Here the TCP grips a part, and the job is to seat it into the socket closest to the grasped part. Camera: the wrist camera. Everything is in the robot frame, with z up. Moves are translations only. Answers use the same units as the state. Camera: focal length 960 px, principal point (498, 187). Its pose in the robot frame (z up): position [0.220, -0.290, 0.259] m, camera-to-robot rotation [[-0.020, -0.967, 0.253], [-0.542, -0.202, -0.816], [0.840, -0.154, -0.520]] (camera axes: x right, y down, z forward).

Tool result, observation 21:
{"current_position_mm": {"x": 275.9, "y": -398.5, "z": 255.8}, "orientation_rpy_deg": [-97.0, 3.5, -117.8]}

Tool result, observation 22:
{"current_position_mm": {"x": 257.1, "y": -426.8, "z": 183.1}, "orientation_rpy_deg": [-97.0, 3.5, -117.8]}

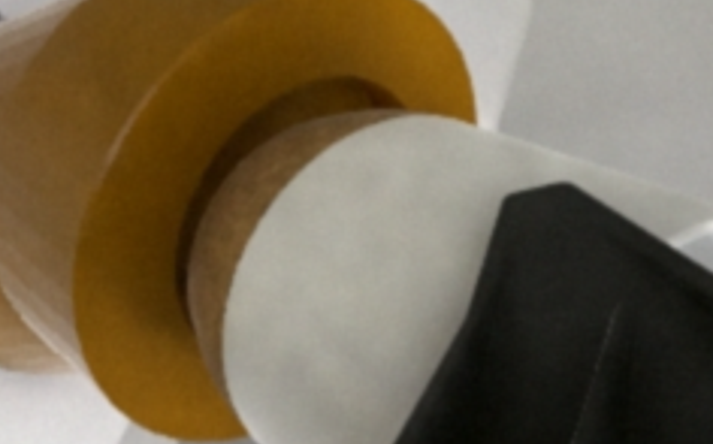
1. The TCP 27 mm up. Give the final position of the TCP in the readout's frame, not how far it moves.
{"x": 257.1, "y": -426.8, "z": 210.1}
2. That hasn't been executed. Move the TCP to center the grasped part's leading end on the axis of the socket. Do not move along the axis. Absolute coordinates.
{"x": 259.9, "y": -438.3, "z": 184.2}
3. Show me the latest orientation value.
[-97.0, 3.5, -117.8]
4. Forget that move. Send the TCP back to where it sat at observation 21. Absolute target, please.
{"x": 275.9, "y": -398.5, "z": 255.8}
